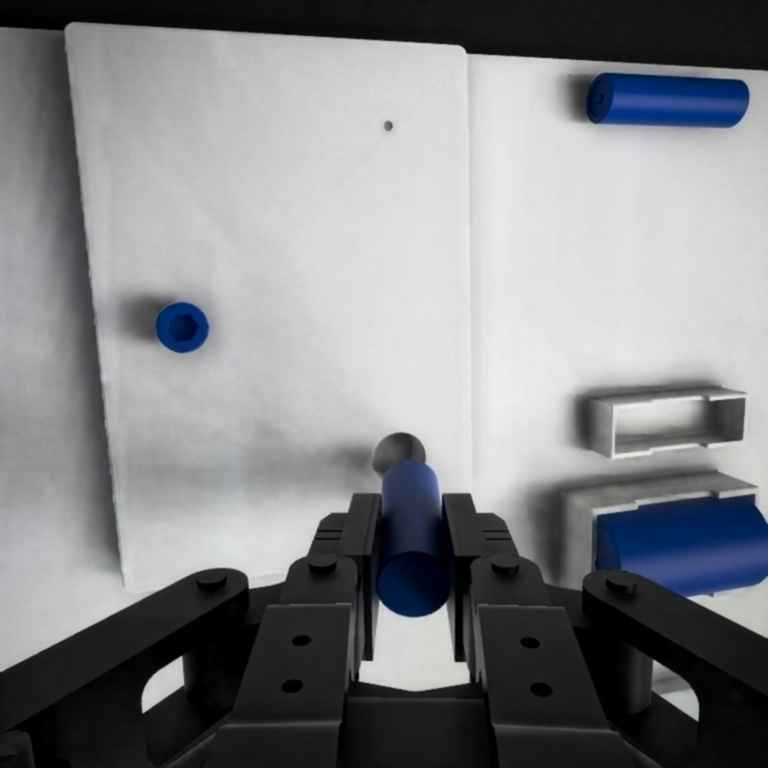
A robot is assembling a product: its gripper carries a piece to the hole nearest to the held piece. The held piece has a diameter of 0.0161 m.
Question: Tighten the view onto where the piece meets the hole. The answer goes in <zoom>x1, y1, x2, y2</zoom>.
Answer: <zoom>320, 360, 580, 620</zoom>
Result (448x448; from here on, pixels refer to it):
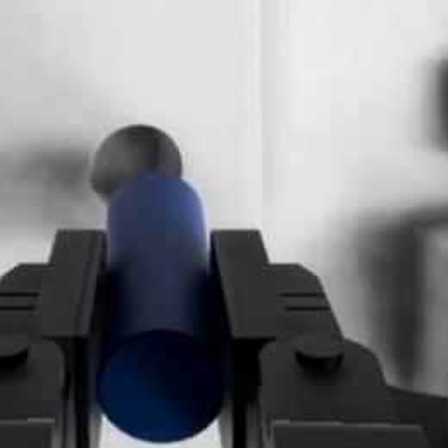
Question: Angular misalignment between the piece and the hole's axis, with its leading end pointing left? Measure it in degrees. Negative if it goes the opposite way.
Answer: -15
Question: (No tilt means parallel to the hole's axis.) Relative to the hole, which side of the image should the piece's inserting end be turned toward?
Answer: Left
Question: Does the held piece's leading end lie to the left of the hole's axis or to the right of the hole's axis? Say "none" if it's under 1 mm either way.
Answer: none
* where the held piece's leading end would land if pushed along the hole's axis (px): [136, 195]
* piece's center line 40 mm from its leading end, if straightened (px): [241, 308]
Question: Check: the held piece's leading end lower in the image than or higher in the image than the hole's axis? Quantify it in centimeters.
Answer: lower, 0.43 cm
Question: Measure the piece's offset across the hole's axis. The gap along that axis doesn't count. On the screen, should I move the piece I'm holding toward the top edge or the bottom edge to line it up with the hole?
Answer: top
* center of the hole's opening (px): [136, 171]
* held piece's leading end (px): [155, 215]
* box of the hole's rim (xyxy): [89, 125, 181, 217]
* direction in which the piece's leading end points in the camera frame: [0.03, -0.28, 0.96]
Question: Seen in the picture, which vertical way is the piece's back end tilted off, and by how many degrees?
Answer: Down, 7°
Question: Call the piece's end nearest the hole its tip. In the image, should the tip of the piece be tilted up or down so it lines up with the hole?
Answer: down
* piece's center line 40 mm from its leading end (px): [160, 348]
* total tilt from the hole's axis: 17 degrees
